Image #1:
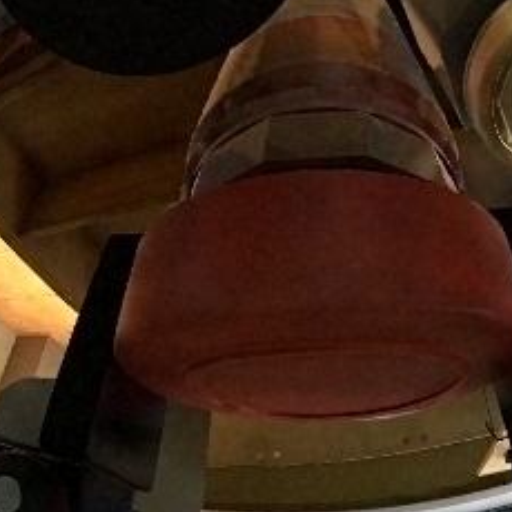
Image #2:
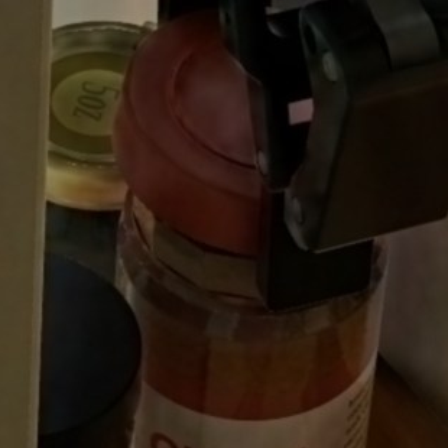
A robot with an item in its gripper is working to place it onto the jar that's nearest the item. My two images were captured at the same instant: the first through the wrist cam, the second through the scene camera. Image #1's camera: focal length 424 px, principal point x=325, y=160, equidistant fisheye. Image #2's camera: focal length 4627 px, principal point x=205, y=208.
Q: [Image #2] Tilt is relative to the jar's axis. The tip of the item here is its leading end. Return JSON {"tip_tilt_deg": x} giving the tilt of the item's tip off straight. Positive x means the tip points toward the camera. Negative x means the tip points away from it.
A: {"tip_tilt_deg": 3}
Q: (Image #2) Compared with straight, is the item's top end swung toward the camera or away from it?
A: The top end is swung away from the camera.
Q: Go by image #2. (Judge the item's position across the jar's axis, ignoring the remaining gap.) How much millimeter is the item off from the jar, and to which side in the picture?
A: 2 mm to the left
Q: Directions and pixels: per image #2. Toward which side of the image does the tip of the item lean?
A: Left
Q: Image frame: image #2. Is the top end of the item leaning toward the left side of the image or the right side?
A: Right side
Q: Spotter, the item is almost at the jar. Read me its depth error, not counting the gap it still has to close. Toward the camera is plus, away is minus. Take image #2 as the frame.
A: +1 mm
